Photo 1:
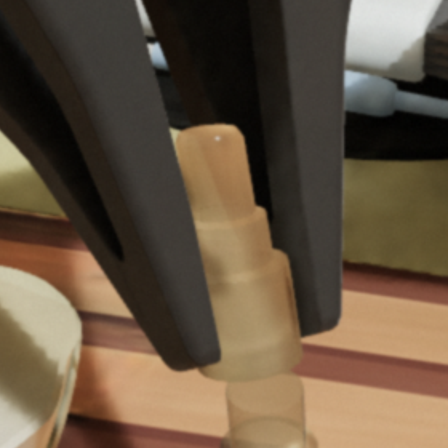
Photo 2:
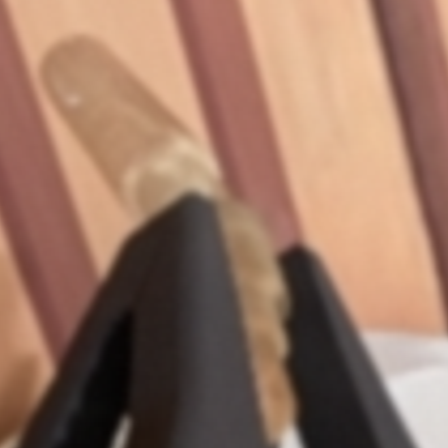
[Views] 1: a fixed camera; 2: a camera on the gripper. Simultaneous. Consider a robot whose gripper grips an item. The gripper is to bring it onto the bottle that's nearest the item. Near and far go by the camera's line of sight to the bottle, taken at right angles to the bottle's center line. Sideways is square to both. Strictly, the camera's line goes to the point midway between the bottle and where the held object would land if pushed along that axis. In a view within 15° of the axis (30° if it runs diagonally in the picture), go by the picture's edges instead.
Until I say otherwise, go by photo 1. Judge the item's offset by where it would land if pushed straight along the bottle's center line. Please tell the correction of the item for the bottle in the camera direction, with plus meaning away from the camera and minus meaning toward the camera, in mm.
-0.6 mm

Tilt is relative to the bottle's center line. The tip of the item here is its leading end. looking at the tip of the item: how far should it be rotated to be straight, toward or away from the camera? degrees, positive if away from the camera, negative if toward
+15°

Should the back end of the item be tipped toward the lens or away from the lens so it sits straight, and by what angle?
Toward the lens, 15°

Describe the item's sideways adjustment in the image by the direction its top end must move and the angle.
Right, 6°

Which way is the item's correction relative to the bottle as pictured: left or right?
Right

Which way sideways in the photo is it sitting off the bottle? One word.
left
